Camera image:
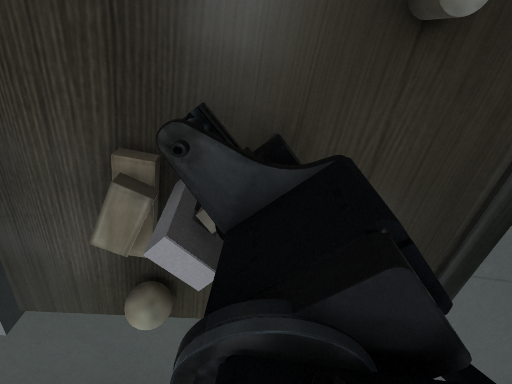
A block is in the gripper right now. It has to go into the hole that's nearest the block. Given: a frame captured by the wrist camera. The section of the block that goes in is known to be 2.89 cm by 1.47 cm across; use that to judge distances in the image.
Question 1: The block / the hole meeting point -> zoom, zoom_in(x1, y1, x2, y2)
zoom_in(120, 160, 240, 280)
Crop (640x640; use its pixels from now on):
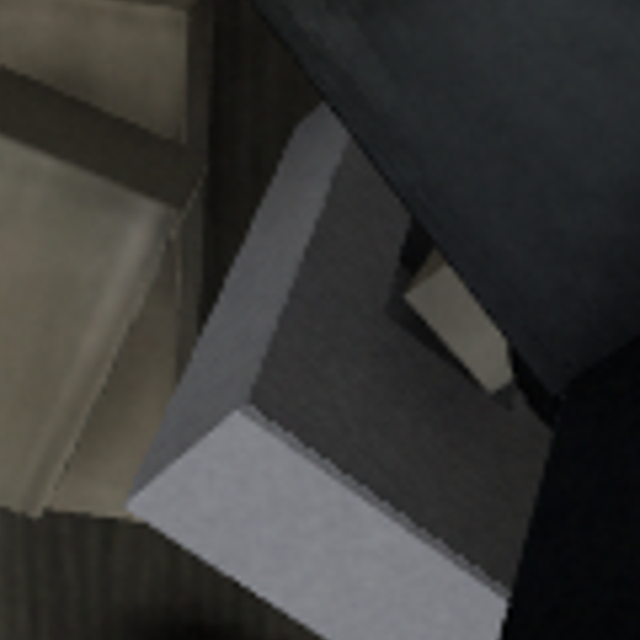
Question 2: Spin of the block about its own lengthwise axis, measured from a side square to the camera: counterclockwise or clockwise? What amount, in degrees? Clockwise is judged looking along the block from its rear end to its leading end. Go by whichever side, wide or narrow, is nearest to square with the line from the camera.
Counterclockwise, 12°
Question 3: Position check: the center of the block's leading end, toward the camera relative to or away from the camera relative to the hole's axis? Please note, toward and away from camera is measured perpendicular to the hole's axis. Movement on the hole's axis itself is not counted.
Toward
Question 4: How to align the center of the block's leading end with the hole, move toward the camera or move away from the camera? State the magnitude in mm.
Away, 14.7 mm
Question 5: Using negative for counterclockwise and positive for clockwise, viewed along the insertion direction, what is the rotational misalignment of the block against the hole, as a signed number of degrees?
+11°
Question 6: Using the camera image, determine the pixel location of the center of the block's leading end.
(480, 287)
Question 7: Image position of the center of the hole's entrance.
(466, 282)
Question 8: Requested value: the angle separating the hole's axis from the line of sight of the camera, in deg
62°
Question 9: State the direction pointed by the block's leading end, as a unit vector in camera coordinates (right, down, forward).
[-0.79, 0.54, 0.31]
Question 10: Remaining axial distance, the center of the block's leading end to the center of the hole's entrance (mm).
8.9 mm
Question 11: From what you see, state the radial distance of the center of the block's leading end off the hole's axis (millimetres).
14.8 mm
